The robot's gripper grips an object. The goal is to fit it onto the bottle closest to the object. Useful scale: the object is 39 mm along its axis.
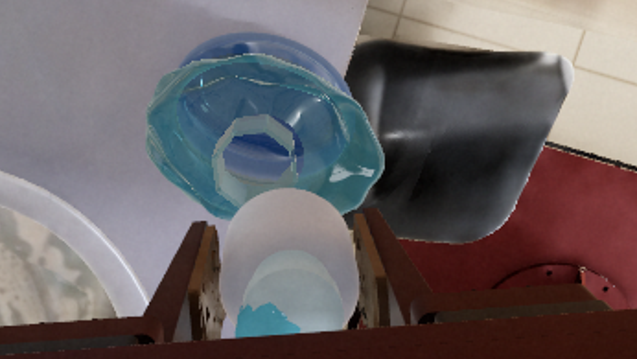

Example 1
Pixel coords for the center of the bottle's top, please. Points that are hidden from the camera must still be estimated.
(254, 170)
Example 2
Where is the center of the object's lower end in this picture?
(287, 249)
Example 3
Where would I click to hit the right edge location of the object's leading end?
(351, 252)
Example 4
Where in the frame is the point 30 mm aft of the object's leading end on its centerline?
(290, 307)
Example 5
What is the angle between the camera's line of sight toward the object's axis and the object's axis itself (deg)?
22.8°
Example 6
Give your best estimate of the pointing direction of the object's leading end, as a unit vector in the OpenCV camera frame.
[0.02, -0.17, 0.99]
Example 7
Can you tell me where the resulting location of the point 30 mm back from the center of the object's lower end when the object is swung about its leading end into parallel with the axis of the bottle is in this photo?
(289, 303)
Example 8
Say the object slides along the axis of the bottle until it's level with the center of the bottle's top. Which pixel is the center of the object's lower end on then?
(286, 204)
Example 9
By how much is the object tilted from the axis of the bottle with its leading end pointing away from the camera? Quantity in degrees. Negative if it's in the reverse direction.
-1.7
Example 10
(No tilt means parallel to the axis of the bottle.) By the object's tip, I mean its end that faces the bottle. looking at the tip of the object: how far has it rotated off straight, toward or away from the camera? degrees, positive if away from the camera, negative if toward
-1.7°
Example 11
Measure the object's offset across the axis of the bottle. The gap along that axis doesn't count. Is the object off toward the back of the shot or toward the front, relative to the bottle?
Toward the back
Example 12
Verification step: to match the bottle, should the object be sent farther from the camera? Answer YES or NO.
NO
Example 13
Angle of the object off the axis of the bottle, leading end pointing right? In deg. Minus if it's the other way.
-0.4
